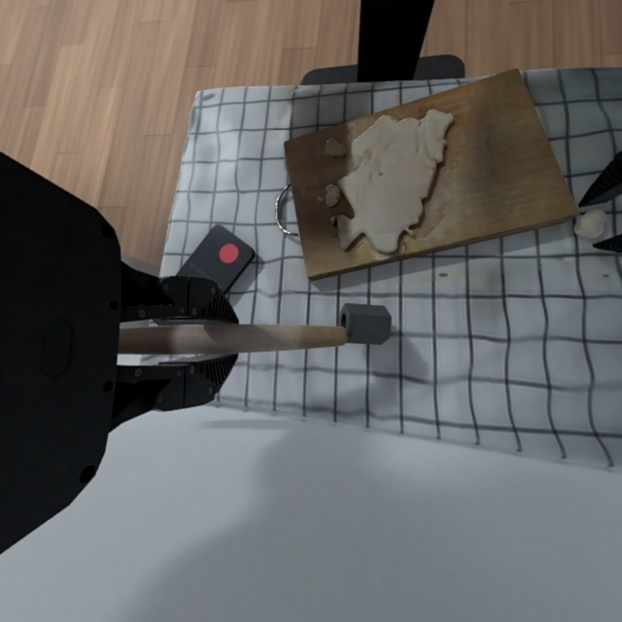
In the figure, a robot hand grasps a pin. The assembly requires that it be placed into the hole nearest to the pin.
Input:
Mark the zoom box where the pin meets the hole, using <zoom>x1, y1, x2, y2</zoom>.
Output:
<zoom>250, 300, 350, 400</zoom>
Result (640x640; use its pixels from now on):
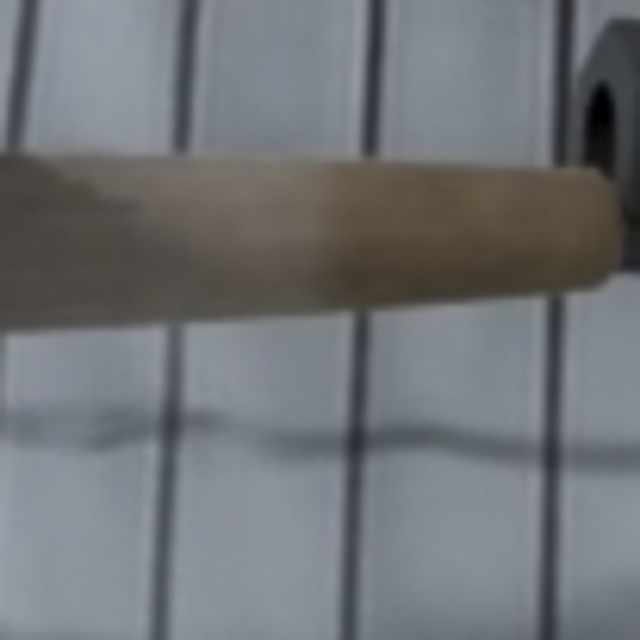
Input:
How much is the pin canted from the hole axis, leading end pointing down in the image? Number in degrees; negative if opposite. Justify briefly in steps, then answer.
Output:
Leading end at (613, 229)
50 mm back along its center line: (282, 236)
If it were straight, that would be at (282, 212)
The difference has a component of 23.2 px down in the image
At about 6.88 px/mm, that's 23.2 / 6.88 = 3.4 mm
Its tail end leans asin(3.4 / 50) = 4° that way, so its leading end points up in the image
Answer: -4
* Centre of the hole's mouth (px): (598, 145)
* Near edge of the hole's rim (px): (617, 144)
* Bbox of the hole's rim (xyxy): [581, 80, 617, 210]
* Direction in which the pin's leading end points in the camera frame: [0.99, 0.00, 0.15]
